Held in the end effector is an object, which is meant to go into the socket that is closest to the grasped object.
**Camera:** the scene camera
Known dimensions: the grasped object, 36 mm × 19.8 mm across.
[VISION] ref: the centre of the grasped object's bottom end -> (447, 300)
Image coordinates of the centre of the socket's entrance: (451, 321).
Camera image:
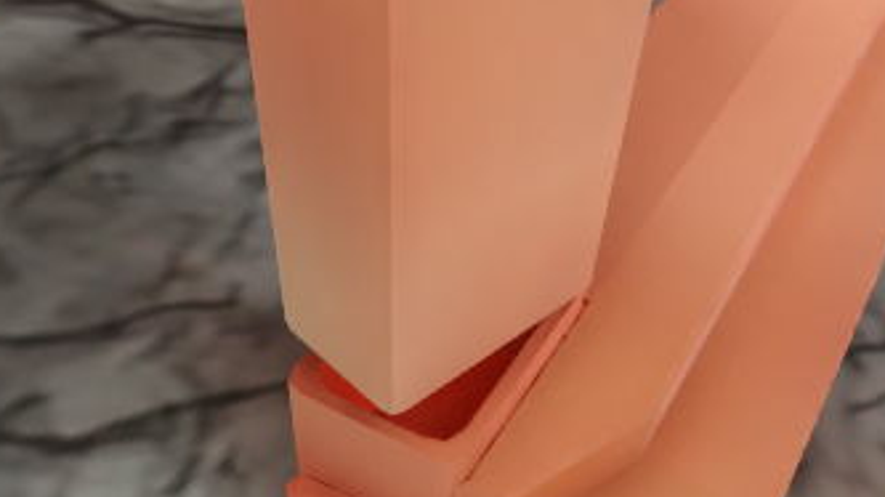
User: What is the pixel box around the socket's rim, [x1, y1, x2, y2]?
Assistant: [301, 210, 579, 452]

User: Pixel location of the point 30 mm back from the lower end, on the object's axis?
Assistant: (458, 111)

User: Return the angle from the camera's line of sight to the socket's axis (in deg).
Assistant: 41°

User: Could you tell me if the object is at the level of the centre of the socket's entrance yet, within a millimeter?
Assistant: no

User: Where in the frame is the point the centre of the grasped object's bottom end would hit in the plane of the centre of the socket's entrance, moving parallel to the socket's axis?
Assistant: (446, 320)

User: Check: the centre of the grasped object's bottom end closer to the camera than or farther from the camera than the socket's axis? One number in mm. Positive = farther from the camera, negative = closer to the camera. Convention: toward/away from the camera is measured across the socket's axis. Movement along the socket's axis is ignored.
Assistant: +0.1

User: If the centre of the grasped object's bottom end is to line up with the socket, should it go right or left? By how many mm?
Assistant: right, 0.7 mm

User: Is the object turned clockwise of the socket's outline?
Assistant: Yes.

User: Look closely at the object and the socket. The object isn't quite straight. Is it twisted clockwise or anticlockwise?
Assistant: clockwise

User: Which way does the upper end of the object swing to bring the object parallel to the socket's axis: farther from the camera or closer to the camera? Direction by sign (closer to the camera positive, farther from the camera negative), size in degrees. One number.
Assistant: +1

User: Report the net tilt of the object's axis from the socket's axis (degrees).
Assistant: 1°
